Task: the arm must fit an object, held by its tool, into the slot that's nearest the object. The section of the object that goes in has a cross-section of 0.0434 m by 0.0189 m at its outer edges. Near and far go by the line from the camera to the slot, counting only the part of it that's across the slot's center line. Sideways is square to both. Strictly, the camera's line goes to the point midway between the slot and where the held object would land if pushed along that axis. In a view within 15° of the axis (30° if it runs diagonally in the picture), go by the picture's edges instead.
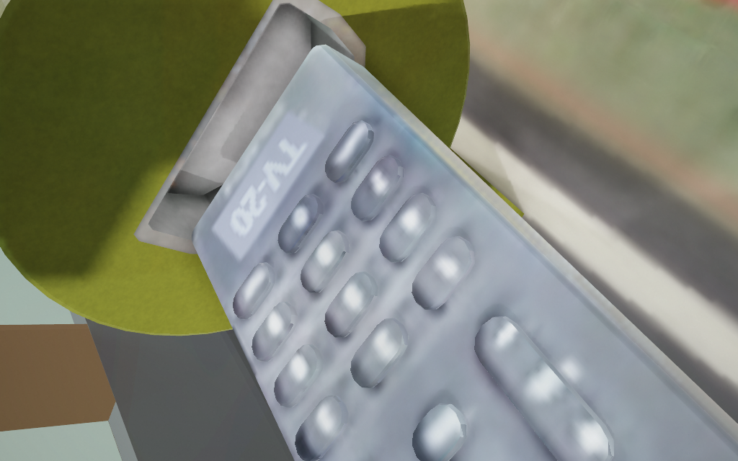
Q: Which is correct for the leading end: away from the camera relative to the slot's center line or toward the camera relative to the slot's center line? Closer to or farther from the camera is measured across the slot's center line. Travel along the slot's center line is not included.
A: away

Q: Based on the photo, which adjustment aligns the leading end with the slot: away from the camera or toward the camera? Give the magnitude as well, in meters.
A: toward, 0.002 m

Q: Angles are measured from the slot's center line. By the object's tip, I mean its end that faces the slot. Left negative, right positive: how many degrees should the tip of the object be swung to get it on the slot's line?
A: -4°

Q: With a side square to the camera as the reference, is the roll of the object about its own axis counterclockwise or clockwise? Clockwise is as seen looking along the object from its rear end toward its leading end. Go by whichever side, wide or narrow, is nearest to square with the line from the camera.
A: counterclockwise

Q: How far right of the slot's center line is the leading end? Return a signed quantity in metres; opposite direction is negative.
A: 0.002

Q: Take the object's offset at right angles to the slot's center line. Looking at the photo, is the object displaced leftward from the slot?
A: No
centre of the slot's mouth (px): (262, 140)
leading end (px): (290, 160)
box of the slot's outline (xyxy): [149, 5, 353, 242]
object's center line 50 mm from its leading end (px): (428, 354)
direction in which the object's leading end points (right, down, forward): [-0.44, -0.59, 0.67]

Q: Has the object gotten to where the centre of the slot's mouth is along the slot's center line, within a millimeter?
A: no
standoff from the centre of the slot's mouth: 0.007 m
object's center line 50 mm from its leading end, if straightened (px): (450, 343)
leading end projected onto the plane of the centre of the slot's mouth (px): (274, 141)
